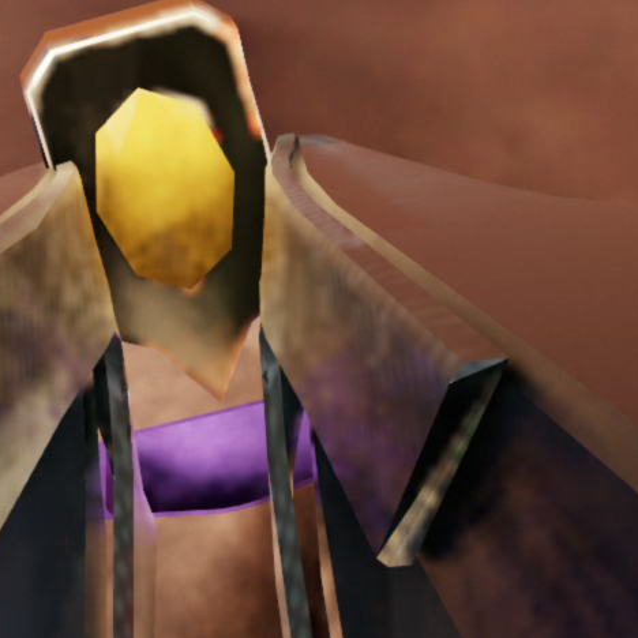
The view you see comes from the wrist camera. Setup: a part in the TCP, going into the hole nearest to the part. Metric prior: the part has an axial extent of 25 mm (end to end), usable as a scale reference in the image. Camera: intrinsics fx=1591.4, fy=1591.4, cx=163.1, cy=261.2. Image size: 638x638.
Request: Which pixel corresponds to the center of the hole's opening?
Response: (234, 456)
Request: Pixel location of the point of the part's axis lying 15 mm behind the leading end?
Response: (163, 180)
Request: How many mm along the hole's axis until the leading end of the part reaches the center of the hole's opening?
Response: 8.0 mm
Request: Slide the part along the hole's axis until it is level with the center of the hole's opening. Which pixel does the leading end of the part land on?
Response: (250, 487)
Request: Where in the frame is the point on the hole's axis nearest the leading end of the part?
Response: (201, 363)
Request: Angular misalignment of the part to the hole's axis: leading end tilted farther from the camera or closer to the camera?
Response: Closer
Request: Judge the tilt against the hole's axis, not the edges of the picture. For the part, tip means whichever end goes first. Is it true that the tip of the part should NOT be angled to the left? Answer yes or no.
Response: yes
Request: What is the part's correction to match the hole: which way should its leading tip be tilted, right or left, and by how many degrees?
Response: Right, 4 degrees
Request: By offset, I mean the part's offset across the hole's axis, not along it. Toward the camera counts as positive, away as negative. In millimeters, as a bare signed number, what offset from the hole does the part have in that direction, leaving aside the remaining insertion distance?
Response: 3.4
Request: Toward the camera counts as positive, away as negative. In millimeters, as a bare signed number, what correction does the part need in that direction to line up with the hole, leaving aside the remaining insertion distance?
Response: -3.4
